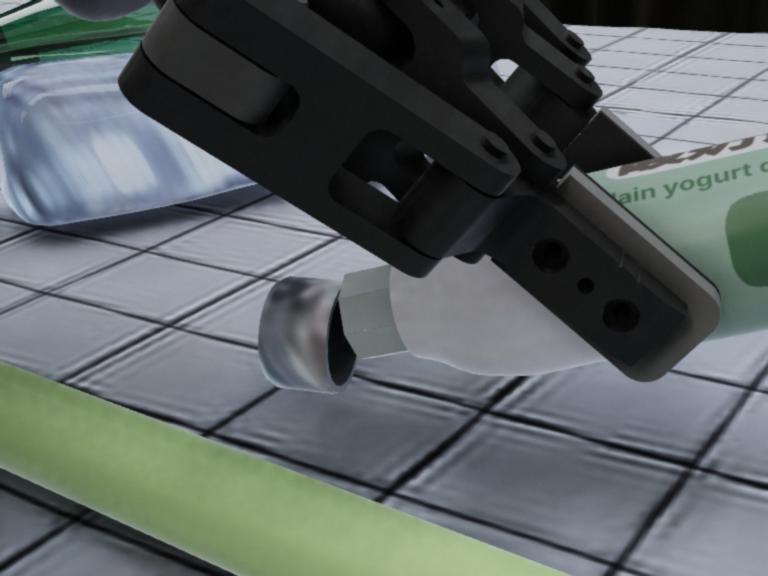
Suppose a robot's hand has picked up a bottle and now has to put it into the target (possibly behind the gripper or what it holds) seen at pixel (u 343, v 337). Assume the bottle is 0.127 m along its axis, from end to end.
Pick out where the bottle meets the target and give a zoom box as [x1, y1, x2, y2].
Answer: [240, 190, 500, 450]
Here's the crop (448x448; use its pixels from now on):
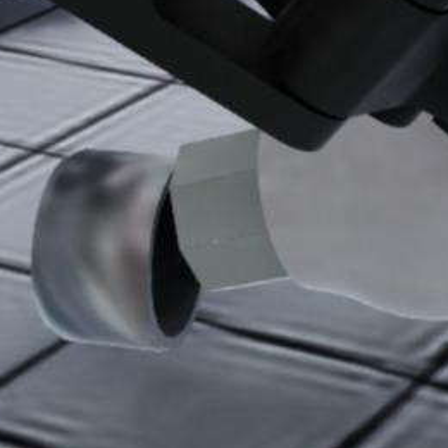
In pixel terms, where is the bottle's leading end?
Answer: (203, 218)
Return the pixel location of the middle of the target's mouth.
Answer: (178, 254)
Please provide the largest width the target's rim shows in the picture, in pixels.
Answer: 167 px
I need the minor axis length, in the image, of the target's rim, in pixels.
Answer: 51 px
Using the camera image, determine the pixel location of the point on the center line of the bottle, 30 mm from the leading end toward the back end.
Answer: (427, 173)
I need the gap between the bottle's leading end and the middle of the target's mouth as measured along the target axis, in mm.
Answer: 3.8 mm
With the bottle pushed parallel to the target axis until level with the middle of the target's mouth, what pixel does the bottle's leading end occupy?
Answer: (175, 215)
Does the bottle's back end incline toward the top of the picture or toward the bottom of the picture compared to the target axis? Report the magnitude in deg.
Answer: up, 15°
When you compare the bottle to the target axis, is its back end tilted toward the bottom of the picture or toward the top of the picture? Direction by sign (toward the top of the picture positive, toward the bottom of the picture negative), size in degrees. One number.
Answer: 15
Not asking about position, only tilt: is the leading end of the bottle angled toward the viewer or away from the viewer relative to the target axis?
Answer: away
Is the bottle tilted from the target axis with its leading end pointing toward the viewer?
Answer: no
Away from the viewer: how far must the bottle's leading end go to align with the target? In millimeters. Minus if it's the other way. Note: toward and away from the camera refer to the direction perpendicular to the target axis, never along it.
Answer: 2.9
